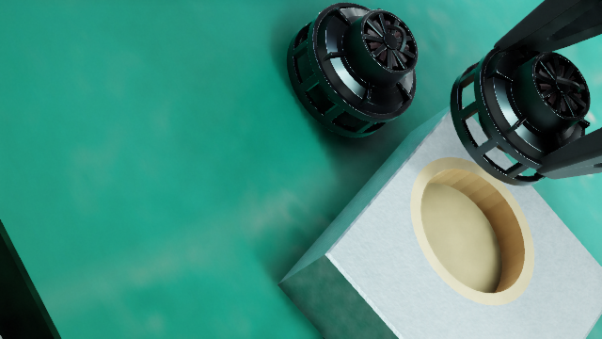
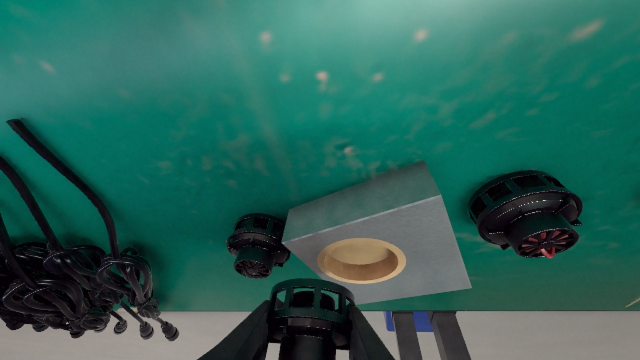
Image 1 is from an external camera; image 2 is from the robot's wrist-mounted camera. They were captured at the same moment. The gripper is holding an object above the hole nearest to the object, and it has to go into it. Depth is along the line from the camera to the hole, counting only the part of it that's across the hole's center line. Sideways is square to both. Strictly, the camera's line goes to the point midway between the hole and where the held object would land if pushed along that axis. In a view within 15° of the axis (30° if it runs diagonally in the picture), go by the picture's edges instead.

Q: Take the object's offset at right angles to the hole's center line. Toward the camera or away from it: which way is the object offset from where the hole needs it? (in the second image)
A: Toward
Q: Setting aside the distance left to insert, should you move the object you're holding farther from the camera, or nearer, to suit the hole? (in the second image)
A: Farther
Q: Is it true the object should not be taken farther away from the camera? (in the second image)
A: No
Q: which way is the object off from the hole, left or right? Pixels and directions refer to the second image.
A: left
